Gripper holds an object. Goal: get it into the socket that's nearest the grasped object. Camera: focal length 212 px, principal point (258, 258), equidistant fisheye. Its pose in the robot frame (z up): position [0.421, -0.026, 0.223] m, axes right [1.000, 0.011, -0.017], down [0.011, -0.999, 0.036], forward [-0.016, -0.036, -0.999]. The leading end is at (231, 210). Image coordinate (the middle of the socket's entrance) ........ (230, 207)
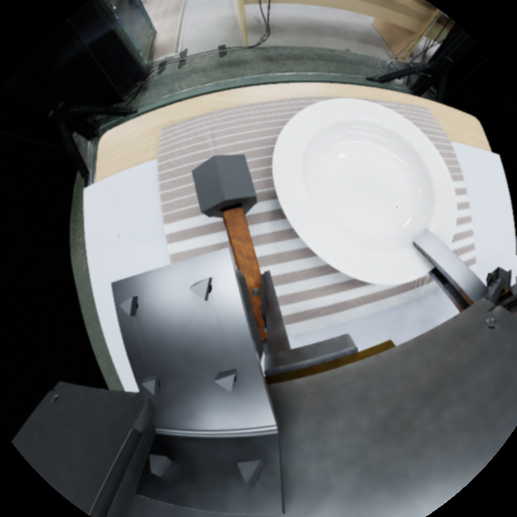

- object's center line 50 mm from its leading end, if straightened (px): (249, 277)
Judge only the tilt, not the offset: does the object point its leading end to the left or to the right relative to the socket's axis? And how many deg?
left, 1 degree
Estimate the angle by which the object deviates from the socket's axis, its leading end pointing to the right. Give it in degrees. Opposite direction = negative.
-1
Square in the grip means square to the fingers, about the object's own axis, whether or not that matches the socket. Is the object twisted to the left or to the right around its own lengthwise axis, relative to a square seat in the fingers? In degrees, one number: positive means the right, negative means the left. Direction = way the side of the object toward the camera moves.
+11
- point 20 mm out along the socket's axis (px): (237, 233)
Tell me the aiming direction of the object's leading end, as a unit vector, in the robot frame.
[-0.29, 0.96, -0.02]
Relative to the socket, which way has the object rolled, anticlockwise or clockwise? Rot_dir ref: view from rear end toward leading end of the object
clockwise
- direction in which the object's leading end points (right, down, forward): [-0.28, -0.96, -0.01]
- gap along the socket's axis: 2.7 mm
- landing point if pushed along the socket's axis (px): (230, 206)
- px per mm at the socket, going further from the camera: 0.3
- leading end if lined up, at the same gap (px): (231, 210)
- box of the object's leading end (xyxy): [221, 205, 241, 214]
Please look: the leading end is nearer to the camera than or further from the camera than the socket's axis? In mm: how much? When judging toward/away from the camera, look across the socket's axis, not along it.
Hard to tell from this view: somewhere between 8.0 mm nearer and 5.0 mm further. I'd look again from closer, or from another side.
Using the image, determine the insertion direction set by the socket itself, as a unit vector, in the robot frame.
[-0.27, 0.96, 0.00]
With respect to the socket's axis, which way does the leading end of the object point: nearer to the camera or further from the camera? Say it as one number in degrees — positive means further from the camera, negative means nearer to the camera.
+1
